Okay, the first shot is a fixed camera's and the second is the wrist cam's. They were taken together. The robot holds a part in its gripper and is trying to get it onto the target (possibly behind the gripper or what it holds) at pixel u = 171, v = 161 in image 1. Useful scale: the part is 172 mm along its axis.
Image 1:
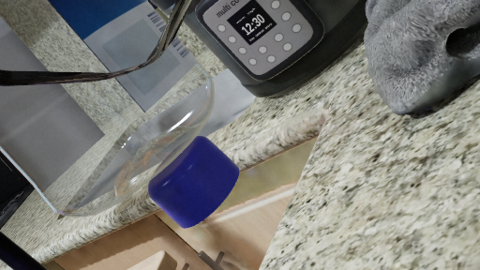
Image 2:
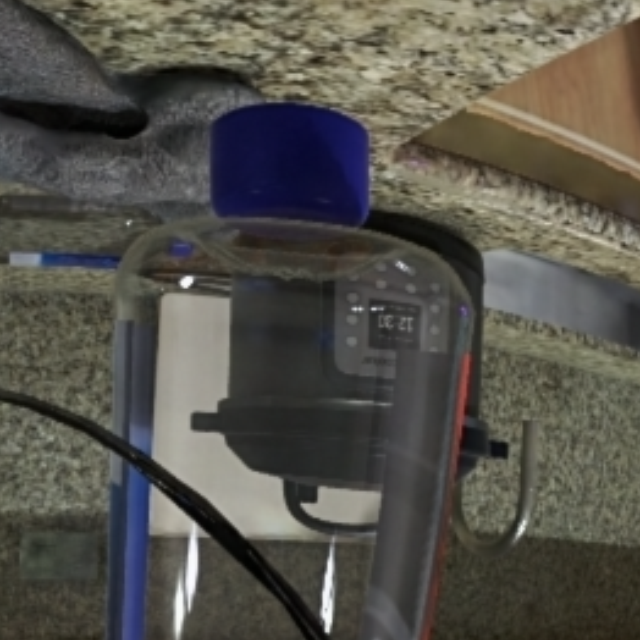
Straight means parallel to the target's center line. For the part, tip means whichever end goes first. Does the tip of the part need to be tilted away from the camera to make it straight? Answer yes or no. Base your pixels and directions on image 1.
yes
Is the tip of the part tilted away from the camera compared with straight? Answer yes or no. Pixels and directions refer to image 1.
no
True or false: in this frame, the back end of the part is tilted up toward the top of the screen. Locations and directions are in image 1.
True
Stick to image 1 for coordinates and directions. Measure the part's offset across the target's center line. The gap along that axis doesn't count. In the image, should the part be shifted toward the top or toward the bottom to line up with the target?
Toward the top
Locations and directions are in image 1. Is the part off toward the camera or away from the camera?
toward the camera
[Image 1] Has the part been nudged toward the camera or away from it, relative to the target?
Toward it
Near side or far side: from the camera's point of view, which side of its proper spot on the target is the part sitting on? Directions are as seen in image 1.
Near side
